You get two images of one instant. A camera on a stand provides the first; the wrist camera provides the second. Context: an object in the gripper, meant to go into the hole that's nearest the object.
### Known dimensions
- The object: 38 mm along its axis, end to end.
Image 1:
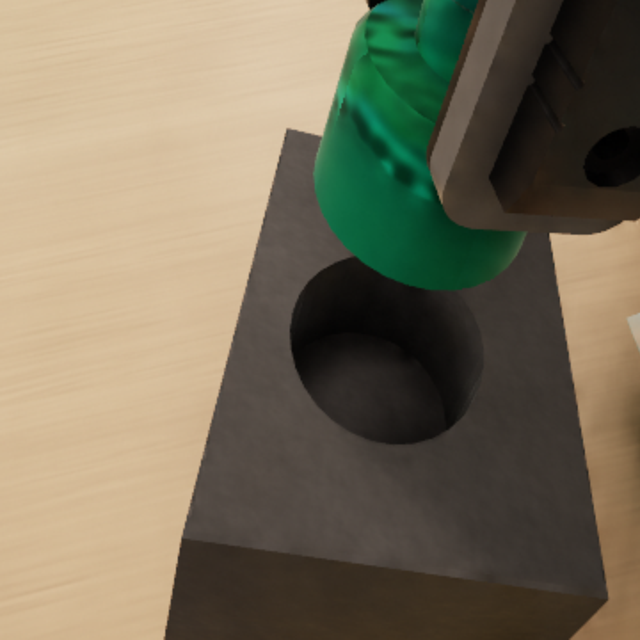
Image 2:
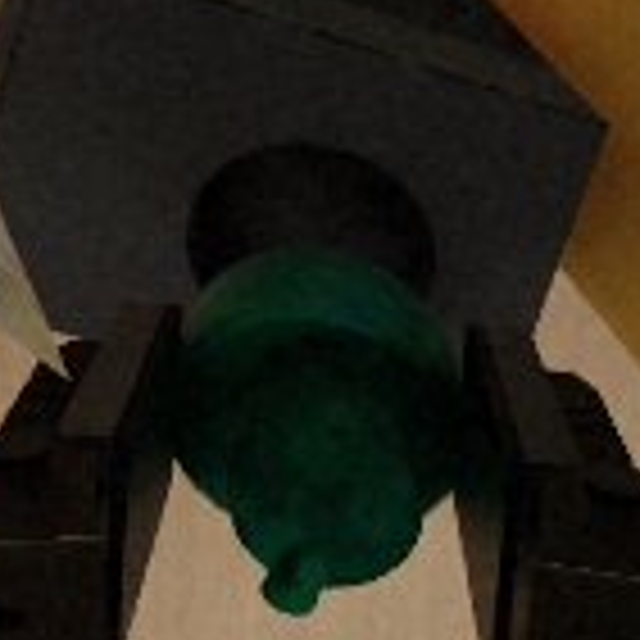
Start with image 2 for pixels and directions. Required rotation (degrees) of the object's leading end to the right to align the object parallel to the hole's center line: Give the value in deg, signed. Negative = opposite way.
0
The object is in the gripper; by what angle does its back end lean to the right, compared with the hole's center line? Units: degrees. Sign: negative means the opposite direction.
0
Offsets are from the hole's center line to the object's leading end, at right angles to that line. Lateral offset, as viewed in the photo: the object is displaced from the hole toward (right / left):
Right
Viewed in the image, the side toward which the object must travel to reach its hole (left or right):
Left
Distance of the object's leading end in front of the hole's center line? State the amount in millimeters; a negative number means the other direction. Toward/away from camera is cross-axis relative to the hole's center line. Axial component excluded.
-4.1
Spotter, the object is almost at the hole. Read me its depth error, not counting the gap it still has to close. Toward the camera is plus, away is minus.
-4.1 mm
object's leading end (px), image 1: (422,193)
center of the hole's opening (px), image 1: (390,339)
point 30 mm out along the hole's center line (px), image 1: (444,201)
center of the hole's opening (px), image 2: (312,249)
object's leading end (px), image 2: (321,360)
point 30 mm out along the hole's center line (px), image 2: (314,323)
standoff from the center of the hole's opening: 32.1 mm
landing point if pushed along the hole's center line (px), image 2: (318,275)
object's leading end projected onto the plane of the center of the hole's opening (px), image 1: (367,345)
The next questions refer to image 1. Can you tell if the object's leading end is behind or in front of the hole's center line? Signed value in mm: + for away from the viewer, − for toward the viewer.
-2.8
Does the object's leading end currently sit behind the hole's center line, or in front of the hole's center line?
in front
